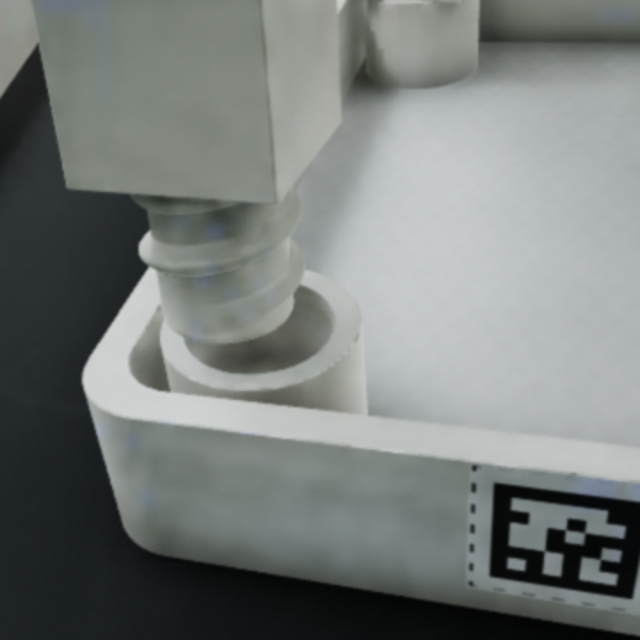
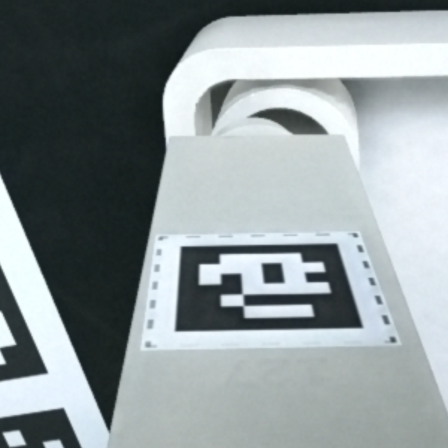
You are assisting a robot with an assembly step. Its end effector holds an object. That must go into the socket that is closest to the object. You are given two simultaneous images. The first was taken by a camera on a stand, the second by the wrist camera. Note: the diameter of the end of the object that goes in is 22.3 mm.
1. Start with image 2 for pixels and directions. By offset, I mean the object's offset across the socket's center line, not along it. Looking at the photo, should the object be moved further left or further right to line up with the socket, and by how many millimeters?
Further right, 5.7 mm
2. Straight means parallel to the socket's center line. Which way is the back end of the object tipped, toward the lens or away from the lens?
Toward the lens
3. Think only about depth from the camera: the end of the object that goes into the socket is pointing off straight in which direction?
Away from the camera
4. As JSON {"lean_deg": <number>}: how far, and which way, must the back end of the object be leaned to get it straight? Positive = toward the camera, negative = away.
{"lean_deg": -2}
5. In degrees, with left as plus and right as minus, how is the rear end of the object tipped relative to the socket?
-6°
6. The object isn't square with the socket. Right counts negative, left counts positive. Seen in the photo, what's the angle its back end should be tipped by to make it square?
6°
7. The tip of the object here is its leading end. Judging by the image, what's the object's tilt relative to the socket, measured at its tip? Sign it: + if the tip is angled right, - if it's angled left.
-6°
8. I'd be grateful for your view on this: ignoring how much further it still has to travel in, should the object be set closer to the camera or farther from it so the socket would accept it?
farther
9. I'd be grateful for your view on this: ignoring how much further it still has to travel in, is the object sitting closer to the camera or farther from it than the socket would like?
closer
